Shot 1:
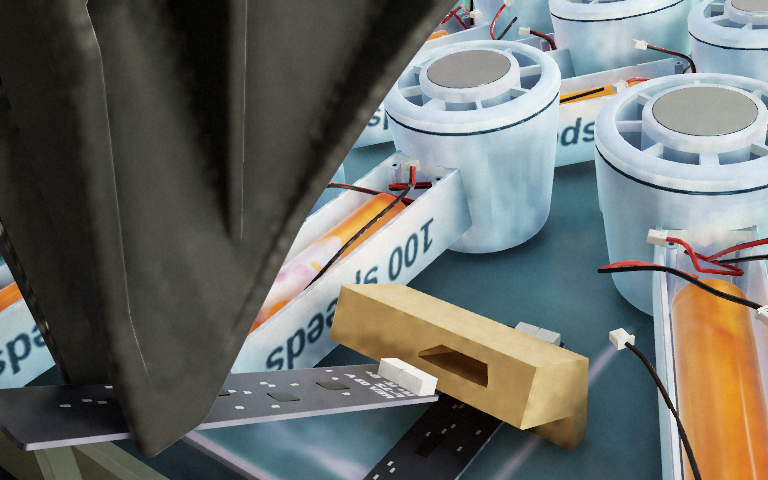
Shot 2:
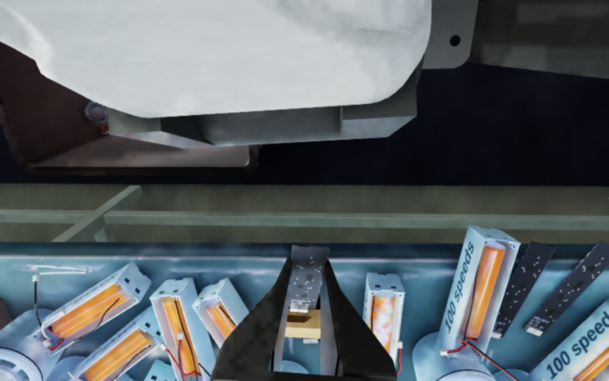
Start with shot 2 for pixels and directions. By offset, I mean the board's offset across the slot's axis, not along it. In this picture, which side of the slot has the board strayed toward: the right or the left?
It has strayed toward the right.
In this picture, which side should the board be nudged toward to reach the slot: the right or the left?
It should be nudged toward the left.
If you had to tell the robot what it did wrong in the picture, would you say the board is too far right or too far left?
I'd say it's too far right.
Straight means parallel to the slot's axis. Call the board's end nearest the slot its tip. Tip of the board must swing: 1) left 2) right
2
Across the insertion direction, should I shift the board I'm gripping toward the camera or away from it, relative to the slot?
I should shift it toward the camera.
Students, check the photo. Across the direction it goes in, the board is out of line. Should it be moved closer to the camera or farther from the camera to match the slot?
Closer
